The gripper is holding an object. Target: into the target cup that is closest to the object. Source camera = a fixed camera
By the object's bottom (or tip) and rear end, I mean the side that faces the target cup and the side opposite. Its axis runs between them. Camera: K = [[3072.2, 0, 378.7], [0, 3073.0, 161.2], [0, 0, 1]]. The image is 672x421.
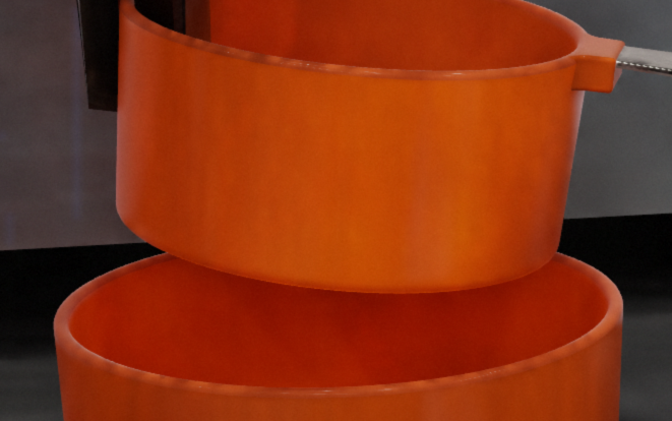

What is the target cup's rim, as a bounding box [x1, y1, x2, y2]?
[67, 232, 606, 386]

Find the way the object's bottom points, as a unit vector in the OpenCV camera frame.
[-0.09, 0.96, 0.25]

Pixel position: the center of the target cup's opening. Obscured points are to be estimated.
(338, 303)

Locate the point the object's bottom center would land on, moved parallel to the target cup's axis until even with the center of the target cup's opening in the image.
(339, 285)

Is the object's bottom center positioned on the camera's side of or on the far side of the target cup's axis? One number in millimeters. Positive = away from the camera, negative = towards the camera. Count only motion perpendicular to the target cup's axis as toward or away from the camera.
10

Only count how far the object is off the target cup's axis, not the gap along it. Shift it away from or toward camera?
Toward

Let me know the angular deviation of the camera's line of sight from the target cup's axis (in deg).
74 degrees

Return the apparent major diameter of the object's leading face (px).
443 px

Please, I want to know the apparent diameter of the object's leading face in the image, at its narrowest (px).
122 px

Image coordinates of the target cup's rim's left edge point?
(67, 313)

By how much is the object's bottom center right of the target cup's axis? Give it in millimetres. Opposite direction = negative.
0

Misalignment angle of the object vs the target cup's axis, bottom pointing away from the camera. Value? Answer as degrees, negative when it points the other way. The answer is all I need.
1

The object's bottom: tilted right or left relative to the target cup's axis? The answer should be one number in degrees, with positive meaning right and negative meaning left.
-7

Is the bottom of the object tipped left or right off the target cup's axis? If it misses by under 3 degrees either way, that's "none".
left

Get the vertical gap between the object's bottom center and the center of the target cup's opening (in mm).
9 mm

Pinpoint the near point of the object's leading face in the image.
(339, 294)

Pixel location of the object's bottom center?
(337, 227)

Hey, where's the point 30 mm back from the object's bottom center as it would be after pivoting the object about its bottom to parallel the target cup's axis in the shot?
(330, 42)

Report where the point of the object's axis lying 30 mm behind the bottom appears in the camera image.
(354, 43)
